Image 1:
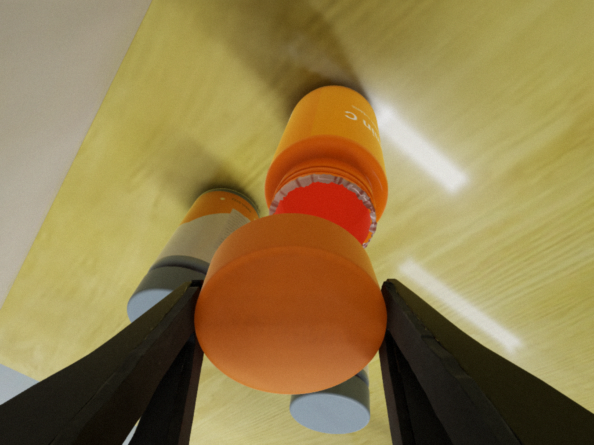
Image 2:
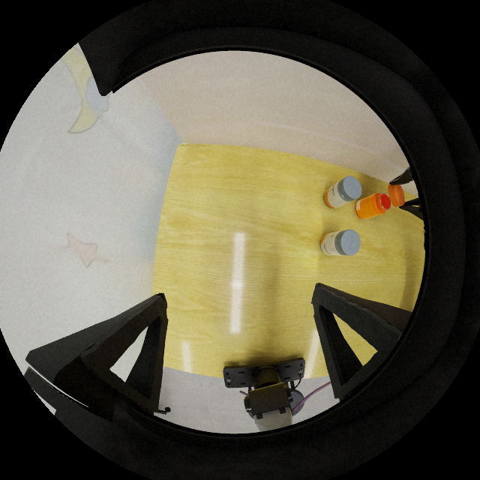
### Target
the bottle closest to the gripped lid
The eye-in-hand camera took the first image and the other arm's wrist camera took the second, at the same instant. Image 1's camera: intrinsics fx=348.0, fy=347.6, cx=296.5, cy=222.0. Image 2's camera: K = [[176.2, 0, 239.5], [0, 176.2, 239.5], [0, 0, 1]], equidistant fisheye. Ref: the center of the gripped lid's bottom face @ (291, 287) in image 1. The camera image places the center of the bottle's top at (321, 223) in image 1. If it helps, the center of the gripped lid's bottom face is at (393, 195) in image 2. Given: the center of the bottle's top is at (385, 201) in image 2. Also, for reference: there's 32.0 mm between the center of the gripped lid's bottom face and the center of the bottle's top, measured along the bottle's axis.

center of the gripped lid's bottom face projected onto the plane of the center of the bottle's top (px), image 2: (383, 199)
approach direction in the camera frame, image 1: [0.13, -0.58, 0.80]
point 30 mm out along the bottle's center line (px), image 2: (394, 198)
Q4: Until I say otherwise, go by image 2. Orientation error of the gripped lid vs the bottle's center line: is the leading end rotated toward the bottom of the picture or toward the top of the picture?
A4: up
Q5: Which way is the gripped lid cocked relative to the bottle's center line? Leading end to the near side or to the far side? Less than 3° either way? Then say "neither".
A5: near side
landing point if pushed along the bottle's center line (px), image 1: (302, 225)
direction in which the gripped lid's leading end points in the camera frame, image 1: [-0.02, -0.44, 0.90]
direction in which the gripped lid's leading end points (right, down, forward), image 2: [-0.22, 0.04, 0.97]
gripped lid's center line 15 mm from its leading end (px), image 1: (291, 322)
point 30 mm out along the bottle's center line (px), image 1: (315, 281)
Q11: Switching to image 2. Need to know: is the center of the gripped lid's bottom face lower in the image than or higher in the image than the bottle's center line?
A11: higher
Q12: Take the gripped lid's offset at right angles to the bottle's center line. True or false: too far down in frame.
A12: False
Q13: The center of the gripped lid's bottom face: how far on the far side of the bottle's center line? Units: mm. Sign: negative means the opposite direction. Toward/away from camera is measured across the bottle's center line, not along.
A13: -3.5
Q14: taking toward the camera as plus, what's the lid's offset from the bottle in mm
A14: +3.5 mm
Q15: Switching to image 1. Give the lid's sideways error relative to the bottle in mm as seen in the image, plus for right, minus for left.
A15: -6.9 mm
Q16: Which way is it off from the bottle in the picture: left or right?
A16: Left
